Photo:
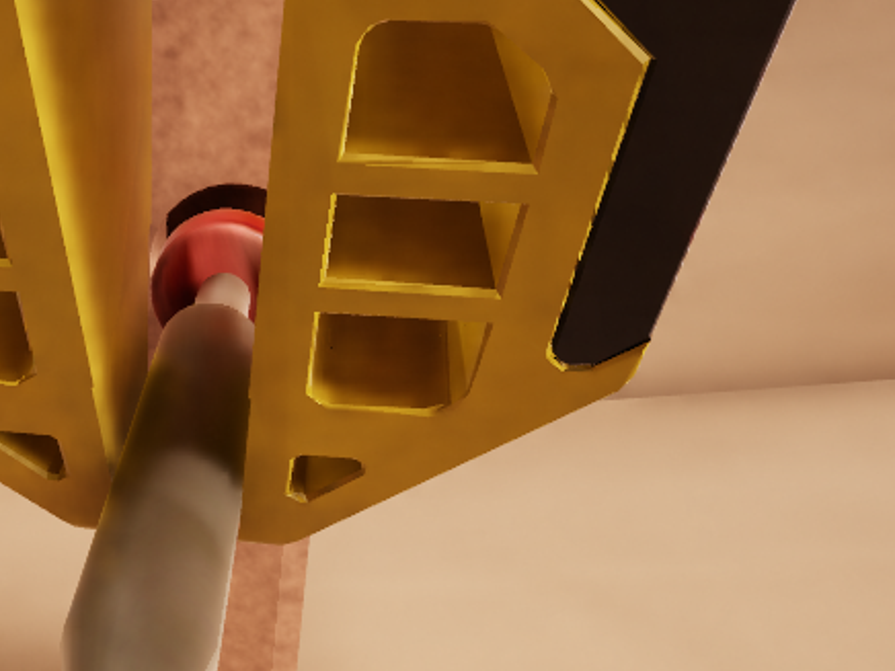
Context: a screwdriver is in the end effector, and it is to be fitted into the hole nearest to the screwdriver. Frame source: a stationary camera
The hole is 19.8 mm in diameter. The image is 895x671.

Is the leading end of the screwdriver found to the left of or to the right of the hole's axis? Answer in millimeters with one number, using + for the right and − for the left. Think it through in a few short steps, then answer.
Leading end at (229, 275), hole at (234, 266)
Gap along the axis ≈ 4.5 mm
Pushed straight in, it lands at (232, 263)
Its miss has a component of 3.2 px to the left
Scale that way ≈ 8.65 px/mm
Offset = 3.2 / 8.65 = 0.4 mm
Answer: -0.4
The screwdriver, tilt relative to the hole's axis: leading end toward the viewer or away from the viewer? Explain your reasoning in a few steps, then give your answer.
If it were straight, the screwdriver would be seen about 19° from end-on
It's seen about 21° from end-on
Its back end leans 21 - 19 = 2° away from the viewer, so its leading end points toward the viewer
Answer: Toward
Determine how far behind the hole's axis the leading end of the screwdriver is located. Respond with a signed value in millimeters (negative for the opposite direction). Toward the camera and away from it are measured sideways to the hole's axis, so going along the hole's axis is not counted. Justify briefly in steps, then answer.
Leading end at (229, 275), hole at (234, 266)
Gap along the axis ≈ 4.5 mm
Pushed straight in, it lands at (232, 263)
Its miss has a component of 2.5 px toward the viewer
Scale that way ≈ 8.21 px/mm
Offset = 2.5 / 8.21 = 0.3 mm
Answer: -0.3
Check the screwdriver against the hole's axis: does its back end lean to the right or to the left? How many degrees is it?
Right, 1 deg
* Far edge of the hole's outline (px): (213, 343)
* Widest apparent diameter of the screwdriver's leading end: 146 px
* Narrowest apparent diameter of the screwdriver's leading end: 134 px
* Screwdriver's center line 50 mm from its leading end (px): (175, 501)
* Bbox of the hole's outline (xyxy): [149, 183, 320, 345]
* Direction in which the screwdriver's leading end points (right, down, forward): [0.13, -0.37, 0.92]
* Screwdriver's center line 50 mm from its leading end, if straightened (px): (173, 475)
